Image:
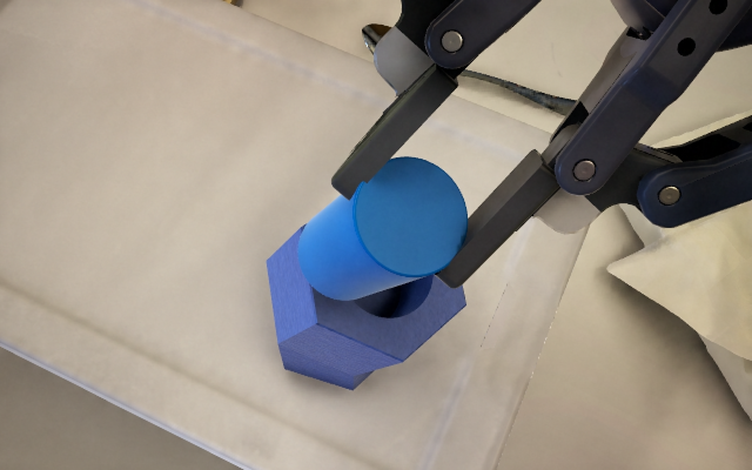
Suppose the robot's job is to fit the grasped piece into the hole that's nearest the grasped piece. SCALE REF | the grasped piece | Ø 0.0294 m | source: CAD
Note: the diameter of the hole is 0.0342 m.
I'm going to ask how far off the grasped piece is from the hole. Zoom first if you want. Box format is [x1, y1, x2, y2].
[170, 60, 570, 460]
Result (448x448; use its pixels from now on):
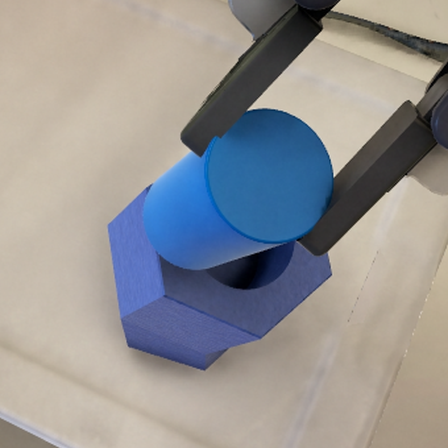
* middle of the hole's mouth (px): (242, 232)
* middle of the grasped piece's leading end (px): (194, 216)
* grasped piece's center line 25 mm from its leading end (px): (222, 201)
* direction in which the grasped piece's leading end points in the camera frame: [-0.32, 0.17, 0.93]
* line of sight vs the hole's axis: 26.3°
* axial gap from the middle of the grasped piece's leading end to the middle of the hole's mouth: 11 mm
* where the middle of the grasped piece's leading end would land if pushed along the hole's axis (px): (181, 226)

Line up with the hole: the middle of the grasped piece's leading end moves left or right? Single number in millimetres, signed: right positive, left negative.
+19

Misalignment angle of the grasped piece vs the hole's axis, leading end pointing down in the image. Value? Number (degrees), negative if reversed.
-5.5

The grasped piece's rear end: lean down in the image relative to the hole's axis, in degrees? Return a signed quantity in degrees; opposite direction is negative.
+5.5

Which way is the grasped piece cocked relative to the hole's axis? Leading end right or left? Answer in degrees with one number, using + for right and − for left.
+3.1

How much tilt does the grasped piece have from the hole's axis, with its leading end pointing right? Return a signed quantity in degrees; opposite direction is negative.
+3.1
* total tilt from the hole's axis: 6.3°
